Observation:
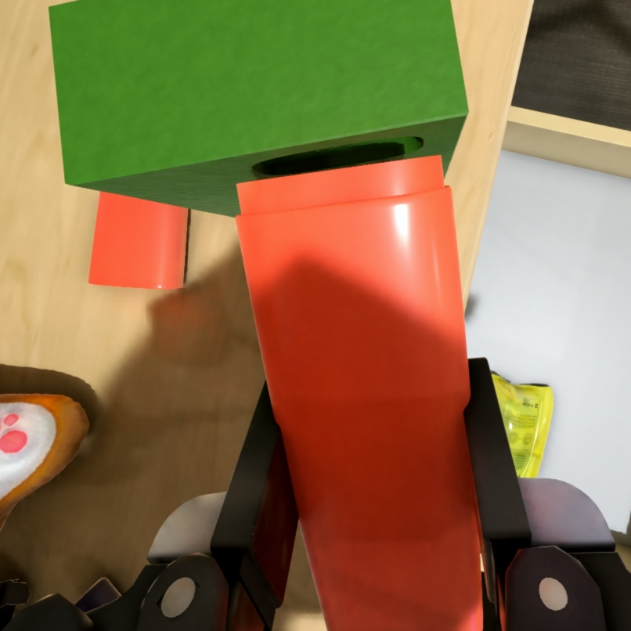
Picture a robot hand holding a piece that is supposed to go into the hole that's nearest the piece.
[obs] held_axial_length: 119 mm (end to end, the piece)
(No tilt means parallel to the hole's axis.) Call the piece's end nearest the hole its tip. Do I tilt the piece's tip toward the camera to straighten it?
No.

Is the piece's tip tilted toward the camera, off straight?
Yes.

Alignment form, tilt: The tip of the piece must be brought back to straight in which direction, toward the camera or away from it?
The tip must be brought back 12° away from the camera.

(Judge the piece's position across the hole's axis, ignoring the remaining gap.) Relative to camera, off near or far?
Near

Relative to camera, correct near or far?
Far
